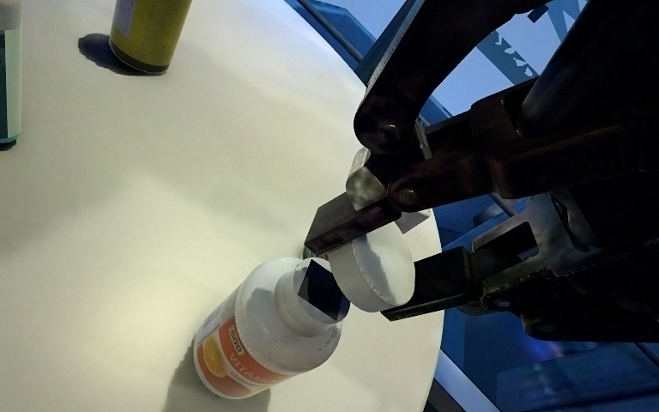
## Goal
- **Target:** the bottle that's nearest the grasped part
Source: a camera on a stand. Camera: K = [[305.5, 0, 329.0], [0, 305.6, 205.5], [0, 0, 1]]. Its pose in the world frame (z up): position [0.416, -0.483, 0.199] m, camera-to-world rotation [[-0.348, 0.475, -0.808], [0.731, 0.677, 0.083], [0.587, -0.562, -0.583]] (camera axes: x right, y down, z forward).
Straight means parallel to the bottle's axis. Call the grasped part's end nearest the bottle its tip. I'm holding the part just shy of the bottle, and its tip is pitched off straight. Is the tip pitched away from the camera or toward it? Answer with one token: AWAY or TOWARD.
TOWARD
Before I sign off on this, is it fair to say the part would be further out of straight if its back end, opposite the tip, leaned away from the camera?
Yes
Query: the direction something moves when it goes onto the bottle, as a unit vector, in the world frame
[0.00, 0.00, -1.00]
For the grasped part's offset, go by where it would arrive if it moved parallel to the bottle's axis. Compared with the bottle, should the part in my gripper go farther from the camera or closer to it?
It should go closer to the camera.
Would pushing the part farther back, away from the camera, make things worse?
Yes
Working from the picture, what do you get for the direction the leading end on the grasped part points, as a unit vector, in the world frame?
[-0.03, -0.19, -0.98]
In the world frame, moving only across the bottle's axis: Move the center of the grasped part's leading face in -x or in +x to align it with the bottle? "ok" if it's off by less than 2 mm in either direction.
ok
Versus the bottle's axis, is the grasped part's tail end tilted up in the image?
no
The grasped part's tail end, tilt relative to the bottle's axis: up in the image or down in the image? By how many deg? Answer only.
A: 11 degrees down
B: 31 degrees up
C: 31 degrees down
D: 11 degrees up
A
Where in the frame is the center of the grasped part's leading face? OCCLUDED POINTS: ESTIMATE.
[362, 261]
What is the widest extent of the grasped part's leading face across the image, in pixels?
100
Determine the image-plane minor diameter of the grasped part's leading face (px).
56
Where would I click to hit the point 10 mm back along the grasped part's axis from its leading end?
[382, 253]
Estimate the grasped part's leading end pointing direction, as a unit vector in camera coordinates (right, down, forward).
[-0.70, 0.41, 0.58]
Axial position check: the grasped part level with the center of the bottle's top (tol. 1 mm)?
no
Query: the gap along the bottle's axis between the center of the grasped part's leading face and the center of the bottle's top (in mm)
25.1
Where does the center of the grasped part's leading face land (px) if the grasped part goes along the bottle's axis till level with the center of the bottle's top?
[326, 287]
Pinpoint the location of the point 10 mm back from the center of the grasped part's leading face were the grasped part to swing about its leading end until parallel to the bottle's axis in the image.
[379, 249]
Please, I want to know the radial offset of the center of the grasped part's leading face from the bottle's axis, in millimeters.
1.8
